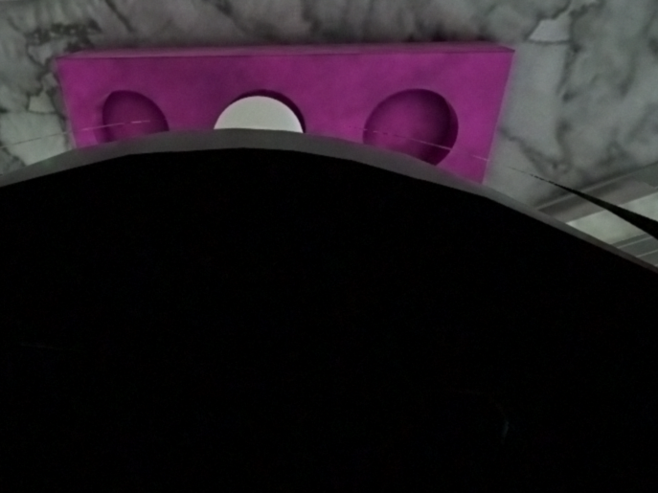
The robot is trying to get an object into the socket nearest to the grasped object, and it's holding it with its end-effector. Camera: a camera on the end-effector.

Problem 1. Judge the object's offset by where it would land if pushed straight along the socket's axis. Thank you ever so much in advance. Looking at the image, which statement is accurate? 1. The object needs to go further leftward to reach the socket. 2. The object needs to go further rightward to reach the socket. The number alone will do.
2
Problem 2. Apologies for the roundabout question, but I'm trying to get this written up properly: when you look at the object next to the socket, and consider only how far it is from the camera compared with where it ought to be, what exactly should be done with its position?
Move it farther from the camera
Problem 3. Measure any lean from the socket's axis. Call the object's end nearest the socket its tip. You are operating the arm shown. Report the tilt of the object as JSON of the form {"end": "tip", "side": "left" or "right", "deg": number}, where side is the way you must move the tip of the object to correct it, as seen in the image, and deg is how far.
{"end": "tip", "side": "right", "deg": 6}
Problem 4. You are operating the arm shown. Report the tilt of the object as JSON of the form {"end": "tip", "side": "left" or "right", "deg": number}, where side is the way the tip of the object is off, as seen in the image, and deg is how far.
{"end": "tip", "side": "left", "deg": 6}
